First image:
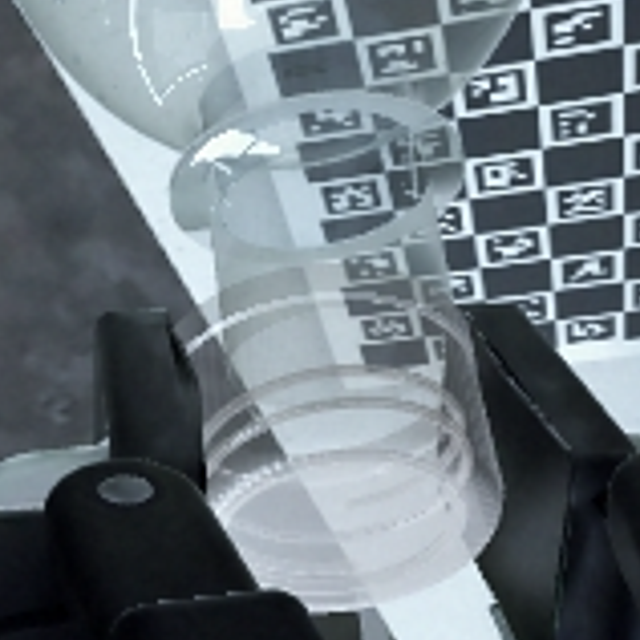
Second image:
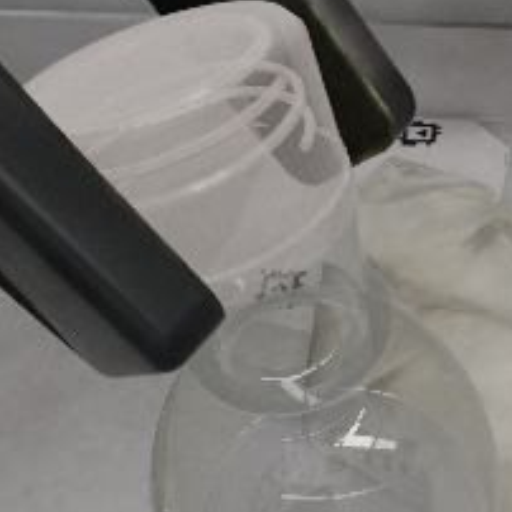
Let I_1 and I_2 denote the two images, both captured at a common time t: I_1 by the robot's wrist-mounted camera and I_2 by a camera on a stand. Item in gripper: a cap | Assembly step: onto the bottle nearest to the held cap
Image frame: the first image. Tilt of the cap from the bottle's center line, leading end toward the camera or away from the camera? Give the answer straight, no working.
away
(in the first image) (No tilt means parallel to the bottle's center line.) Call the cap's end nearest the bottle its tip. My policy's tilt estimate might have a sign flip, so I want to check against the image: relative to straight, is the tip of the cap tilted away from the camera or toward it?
The tip is tilted away from the camera.
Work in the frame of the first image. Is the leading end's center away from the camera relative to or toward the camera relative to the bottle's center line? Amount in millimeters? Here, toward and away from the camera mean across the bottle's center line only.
toward, 2.2 mm
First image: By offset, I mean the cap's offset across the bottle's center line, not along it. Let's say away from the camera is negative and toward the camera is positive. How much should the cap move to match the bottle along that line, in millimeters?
-2.2 mm
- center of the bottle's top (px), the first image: [318, 201]
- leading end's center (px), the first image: [312, 365]
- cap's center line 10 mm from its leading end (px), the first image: [326, 449]
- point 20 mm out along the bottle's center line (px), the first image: [345, 371]
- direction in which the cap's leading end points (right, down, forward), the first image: [-0.04, -0.76, 0.65]
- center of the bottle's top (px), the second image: [286, 309]
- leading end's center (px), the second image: [229, 218]
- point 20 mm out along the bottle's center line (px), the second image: [258, 203]
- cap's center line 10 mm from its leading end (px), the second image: [192, 144]
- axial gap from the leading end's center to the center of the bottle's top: 19.9 mm
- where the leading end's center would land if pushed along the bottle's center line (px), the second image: [263, 323]
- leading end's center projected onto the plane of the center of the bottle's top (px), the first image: [287, 194]
